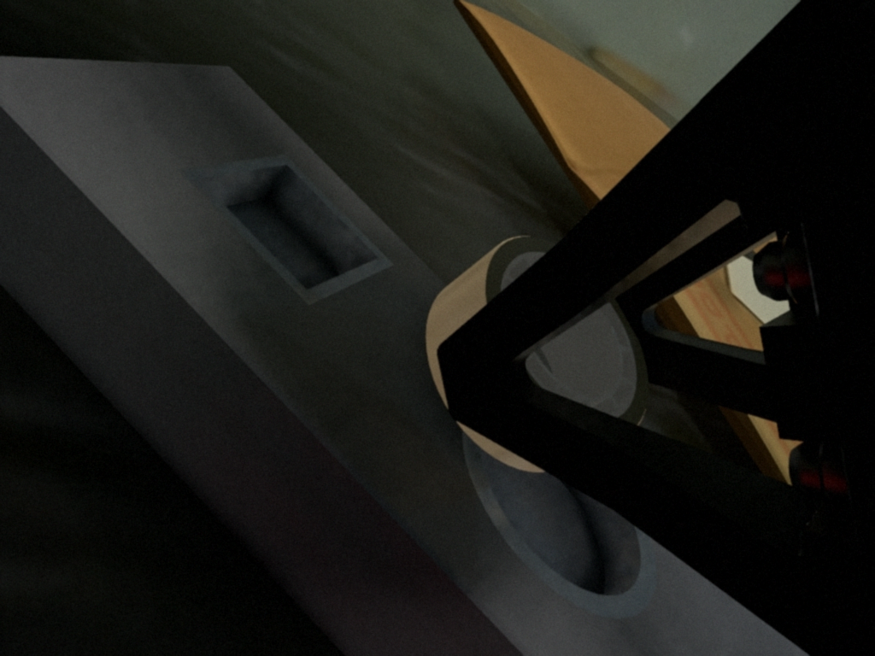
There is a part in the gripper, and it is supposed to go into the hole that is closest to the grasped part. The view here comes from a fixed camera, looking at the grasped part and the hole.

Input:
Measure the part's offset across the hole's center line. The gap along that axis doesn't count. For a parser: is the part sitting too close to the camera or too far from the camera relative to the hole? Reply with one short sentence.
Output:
It is too close to the camera.

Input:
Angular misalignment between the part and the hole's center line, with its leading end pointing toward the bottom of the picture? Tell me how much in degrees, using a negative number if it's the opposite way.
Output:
-10

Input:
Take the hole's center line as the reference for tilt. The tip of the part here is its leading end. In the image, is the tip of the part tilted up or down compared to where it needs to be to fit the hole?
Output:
up

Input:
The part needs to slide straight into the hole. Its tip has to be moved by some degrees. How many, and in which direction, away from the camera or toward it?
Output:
12 degrees, toward the camera.

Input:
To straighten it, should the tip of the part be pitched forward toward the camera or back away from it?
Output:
The tip should be pitched forward toward the camera.

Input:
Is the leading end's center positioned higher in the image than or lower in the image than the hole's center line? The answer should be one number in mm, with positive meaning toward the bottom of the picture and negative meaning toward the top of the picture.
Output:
-25

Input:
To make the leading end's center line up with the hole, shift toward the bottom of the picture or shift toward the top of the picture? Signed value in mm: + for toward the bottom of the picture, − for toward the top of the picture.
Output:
+25

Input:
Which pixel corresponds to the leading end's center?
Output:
(510, 370)

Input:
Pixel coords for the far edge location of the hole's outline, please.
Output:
(593, 458)

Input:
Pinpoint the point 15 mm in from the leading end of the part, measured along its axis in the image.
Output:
(563, 337)

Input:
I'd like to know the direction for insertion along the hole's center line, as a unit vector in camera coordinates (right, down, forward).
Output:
[-0.60, 0.64, 0.47]

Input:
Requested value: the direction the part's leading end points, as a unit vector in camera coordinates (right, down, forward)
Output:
[-0.59, 0.45, 0.67]

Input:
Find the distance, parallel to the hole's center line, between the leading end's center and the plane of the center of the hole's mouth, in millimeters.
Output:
10 mm

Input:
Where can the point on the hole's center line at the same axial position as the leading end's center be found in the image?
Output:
(598, 465)
